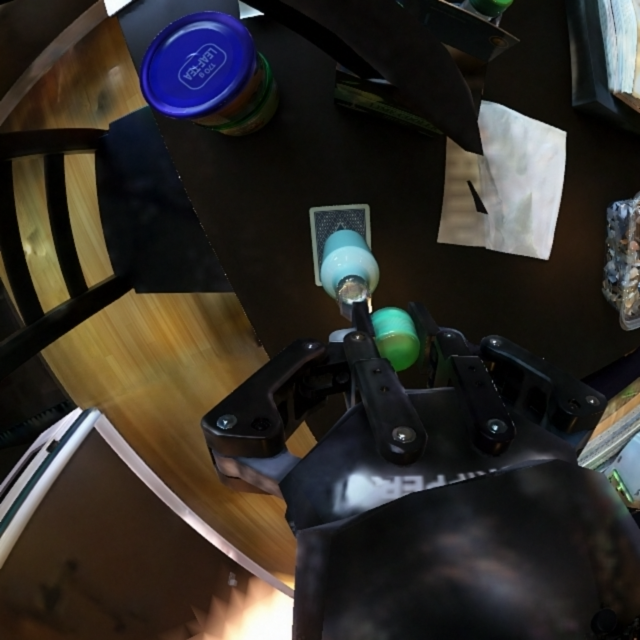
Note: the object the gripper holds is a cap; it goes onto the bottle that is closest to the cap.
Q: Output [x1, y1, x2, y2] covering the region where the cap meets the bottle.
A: [310, 240, 430, 360]
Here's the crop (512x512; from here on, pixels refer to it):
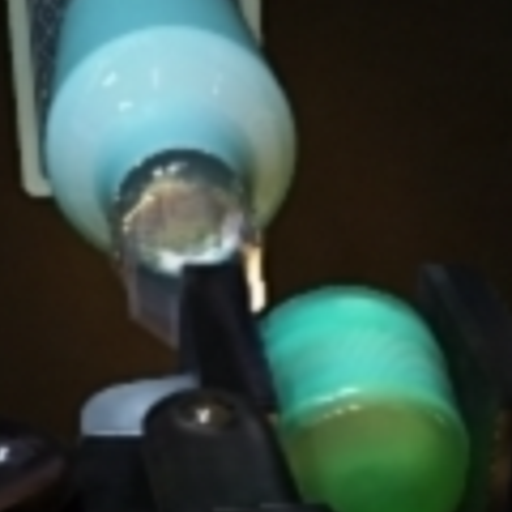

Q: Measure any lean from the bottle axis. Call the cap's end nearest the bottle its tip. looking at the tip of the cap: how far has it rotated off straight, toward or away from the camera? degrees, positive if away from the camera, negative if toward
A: -8°
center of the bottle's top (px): (194, 284)
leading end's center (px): (336, 378)
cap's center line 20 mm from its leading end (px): (364, 481)
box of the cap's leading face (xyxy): [229, 284, 440, 464]
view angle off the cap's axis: 35°
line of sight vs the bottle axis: 23°
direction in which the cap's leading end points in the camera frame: [0.02, -0.53, 0.85]
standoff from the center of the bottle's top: 37.7 mm
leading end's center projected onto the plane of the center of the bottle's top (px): (295, 263)
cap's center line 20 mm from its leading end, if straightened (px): (364, 460)
